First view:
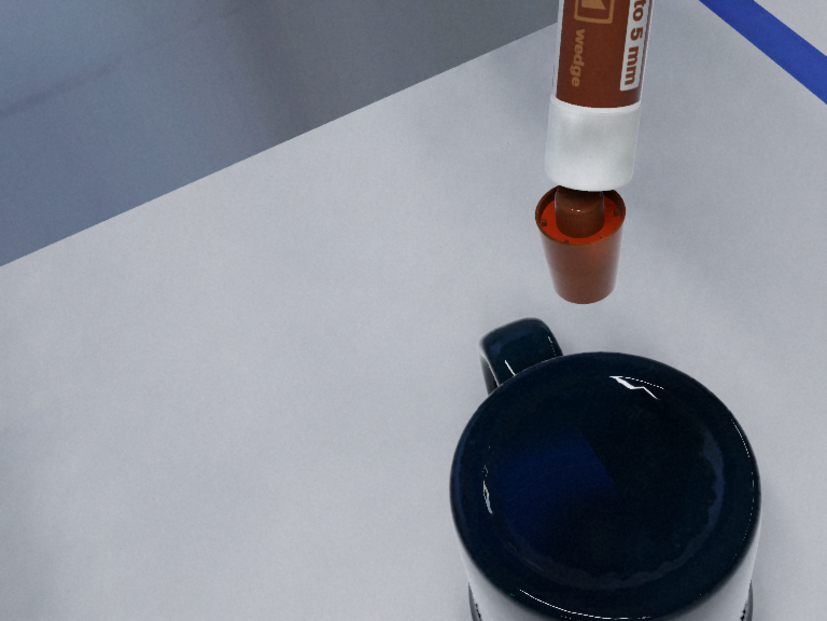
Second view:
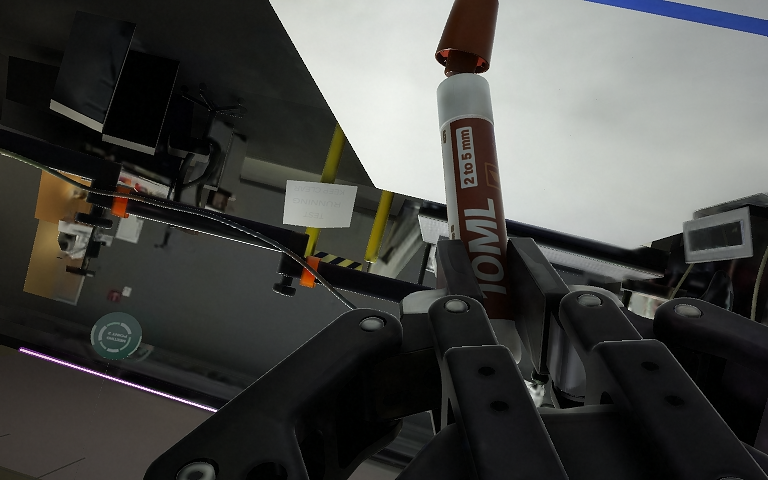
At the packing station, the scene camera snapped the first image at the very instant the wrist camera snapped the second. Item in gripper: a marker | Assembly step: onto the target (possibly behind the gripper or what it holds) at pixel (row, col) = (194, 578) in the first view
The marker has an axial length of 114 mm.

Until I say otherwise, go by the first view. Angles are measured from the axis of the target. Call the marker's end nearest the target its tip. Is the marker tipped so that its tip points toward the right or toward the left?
Its tip points toward the left.
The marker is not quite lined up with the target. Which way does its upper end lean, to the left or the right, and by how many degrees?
To the right, 8.6°
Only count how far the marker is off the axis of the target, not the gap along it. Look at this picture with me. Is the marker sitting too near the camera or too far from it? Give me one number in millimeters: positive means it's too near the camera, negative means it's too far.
-1.5 mm
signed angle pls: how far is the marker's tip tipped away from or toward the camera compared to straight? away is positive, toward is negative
-22.1°
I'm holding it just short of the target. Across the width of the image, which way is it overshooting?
To the right.
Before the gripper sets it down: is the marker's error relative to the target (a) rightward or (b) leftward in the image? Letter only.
a
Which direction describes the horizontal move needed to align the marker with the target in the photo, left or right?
Left
